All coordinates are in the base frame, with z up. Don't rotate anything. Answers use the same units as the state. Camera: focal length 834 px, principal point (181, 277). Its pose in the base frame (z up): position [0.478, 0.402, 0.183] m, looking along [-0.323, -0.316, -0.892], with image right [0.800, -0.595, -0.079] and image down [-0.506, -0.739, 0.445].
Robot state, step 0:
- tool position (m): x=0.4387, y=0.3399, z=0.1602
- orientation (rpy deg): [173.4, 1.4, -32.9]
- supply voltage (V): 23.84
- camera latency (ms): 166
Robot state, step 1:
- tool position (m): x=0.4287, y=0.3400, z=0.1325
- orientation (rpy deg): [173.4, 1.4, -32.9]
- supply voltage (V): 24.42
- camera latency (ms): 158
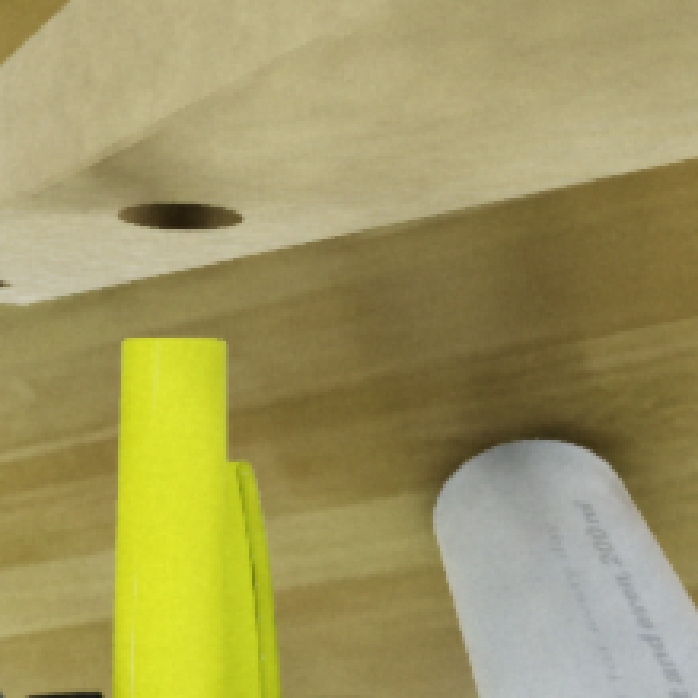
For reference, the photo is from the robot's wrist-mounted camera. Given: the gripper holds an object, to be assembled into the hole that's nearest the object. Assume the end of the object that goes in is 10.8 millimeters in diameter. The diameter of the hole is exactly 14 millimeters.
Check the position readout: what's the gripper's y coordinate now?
0.3400 m
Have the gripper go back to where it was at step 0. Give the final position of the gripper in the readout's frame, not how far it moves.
x=0.4387, y=0.3399, z=0.1602
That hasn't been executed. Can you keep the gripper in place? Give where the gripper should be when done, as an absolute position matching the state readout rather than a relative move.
x=0.4287, y=0.3400, z=0.1325
